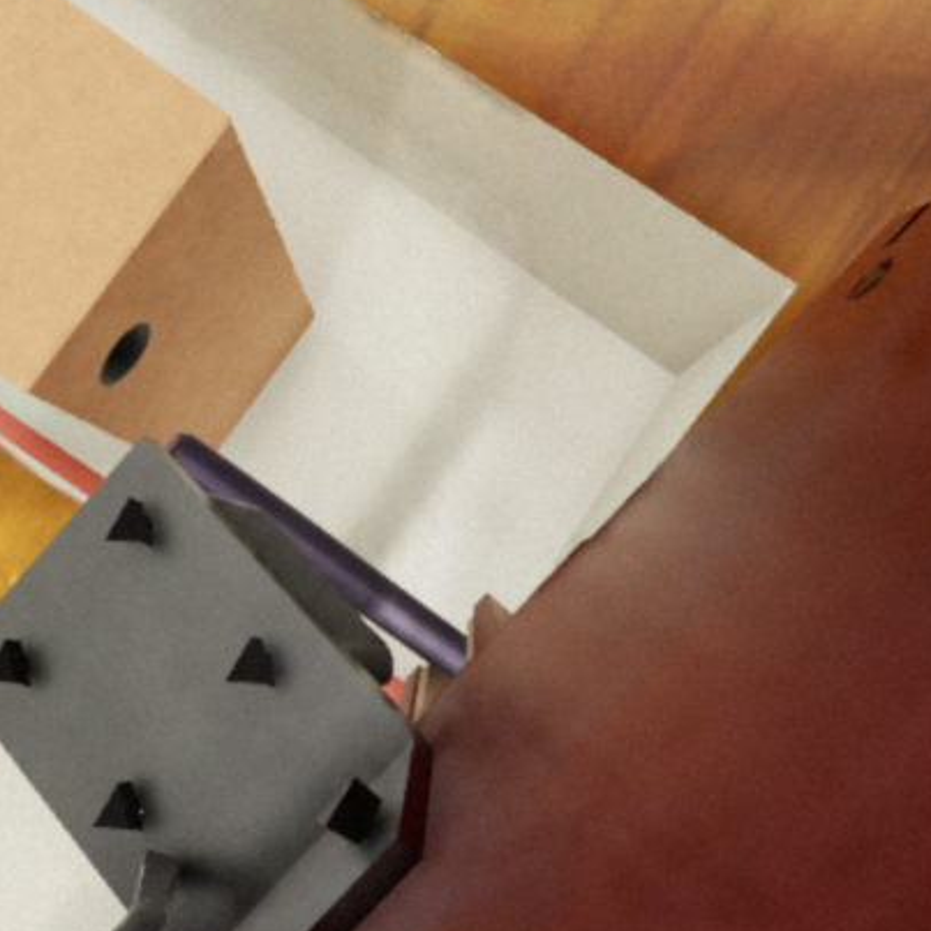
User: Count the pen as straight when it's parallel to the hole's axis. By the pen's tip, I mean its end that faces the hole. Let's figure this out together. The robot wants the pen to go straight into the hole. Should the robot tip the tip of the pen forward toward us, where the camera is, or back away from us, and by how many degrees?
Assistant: Back away from us, 27.0 degrees.
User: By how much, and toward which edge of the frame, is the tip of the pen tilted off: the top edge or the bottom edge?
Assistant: 2.1° toward the top edge
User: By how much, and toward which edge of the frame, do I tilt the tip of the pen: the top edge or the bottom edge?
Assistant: 2.1° toward the bottom edge
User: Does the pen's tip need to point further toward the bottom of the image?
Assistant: Yes
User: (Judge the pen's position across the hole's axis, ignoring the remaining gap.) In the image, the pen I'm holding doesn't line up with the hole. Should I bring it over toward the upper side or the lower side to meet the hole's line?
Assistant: upper
